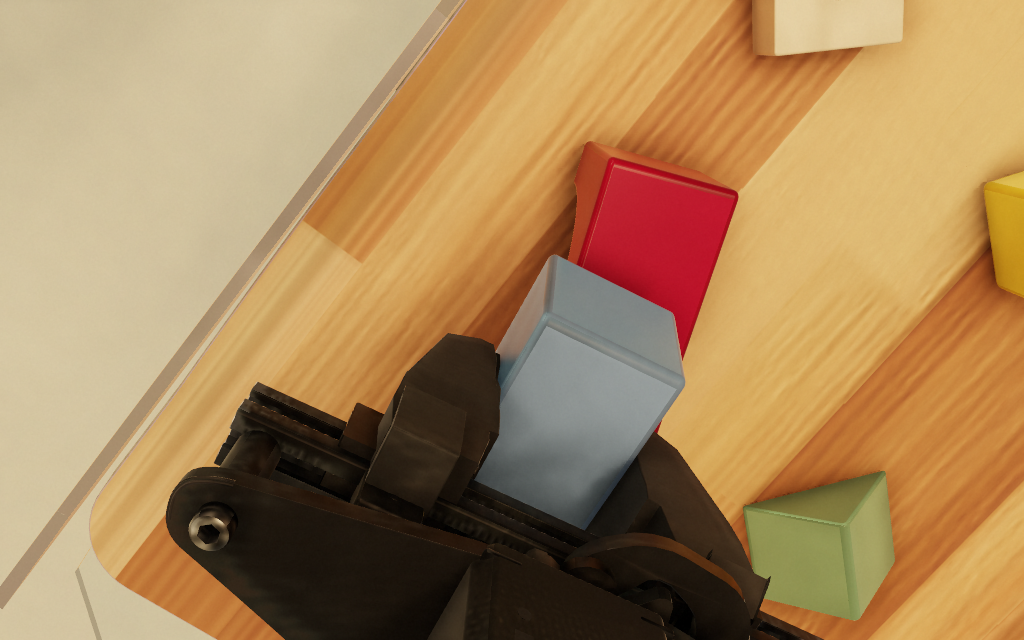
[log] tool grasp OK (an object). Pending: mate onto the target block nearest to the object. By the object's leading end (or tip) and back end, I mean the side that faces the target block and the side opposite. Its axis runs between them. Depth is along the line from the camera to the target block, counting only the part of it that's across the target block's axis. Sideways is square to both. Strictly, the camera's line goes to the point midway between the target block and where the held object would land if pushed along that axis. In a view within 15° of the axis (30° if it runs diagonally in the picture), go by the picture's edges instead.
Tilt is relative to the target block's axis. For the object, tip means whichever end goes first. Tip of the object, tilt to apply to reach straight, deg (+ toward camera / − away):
-3.2°
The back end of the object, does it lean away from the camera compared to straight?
Yes
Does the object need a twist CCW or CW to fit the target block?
It needs a 10.7° twist CCW.
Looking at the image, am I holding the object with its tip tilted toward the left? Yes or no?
No
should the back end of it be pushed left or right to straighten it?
right
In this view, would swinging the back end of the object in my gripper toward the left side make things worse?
Yes
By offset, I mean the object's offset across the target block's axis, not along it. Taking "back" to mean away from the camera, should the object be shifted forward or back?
forward
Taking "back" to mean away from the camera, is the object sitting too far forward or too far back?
too far back
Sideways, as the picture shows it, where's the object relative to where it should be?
Too far left
